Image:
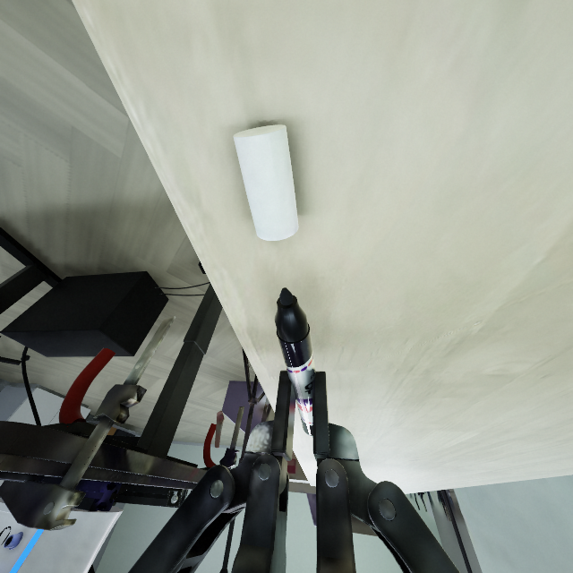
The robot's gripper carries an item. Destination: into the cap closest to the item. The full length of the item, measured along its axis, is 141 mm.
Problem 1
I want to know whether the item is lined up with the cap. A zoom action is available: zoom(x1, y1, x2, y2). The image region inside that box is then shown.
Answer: zoom(190, 190, 350, 350)
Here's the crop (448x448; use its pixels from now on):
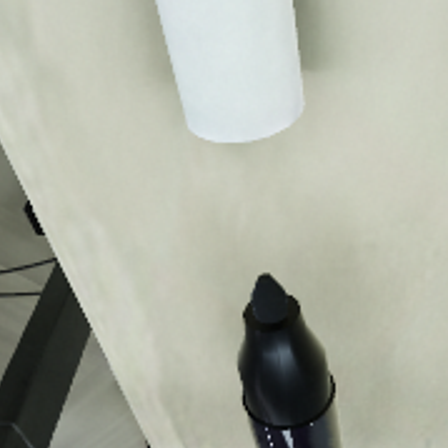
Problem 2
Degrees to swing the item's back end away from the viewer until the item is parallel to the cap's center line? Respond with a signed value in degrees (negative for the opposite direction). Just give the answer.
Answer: 5
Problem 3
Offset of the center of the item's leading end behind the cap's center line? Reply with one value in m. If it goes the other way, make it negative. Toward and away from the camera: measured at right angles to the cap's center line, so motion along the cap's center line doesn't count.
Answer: -0.010
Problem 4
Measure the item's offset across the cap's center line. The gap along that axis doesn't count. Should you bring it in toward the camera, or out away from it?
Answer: Out away from it
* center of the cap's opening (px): (245, 110)
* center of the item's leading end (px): (264, 275)
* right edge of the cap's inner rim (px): (301, 99)
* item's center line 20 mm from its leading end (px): (285, 376)
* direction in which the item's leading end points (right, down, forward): [-0.15, -0.77, -0.62]
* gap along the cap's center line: 0.018 m
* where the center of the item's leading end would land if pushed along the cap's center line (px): (240, 156)
